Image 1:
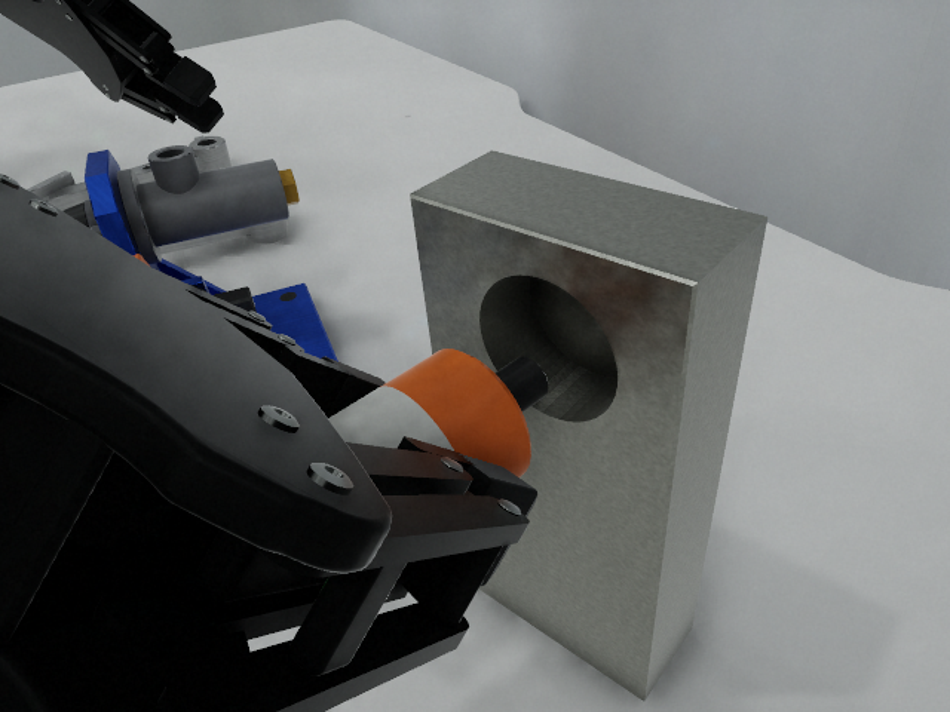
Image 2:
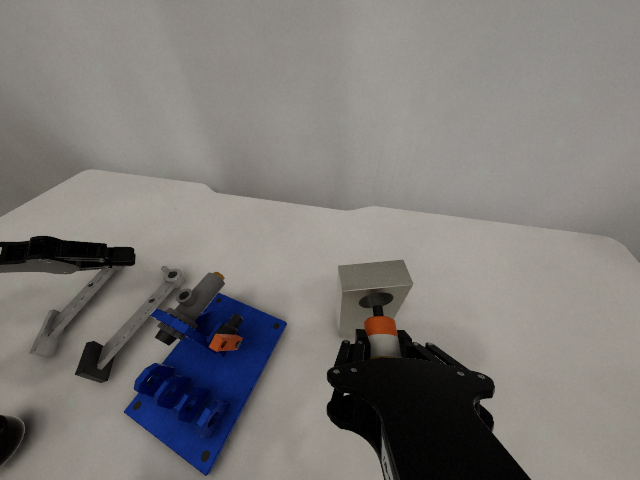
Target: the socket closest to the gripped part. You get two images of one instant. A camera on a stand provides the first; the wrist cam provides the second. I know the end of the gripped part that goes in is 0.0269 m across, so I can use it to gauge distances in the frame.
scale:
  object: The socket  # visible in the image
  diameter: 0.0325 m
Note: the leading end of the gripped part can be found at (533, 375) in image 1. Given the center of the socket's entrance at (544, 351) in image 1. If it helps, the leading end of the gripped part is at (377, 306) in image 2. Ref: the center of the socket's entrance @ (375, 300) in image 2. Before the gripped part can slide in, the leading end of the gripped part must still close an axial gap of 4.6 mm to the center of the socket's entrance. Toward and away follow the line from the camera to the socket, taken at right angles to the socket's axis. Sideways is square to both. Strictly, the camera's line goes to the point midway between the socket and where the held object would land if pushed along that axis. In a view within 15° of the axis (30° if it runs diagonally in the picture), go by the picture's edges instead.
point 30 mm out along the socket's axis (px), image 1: (439, 439)
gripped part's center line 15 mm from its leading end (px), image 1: (475, 415)
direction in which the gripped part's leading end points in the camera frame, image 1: [0.74, -0.47, 0.49]
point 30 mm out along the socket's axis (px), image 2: (385, 334)
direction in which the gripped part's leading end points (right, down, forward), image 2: [0.05, -0.77, 0.64]
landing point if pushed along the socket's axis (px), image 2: (376, 302)
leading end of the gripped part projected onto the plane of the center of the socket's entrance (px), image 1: (547, 363)
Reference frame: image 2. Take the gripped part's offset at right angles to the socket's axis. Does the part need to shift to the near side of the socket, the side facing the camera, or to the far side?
near
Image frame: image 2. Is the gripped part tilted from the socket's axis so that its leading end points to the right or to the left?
right
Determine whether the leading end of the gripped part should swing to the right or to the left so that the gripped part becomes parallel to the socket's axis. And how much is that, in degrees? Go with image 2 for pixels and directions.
8 deg left
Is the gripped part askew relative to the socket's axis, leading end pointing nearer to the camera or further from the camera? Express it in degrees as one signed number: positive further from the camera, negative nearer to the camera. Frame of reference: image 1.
-6
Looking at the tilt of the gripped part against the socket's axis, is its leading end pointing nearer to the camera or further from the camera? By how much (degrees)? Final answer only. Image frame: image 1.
6 deg nearer
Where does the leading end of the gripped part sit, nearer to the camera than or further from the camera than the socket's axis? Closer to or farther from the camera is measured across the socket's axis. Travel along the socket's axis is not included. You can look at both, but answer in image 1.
further
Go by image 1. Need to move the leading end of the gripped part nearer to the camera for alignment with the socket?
yes
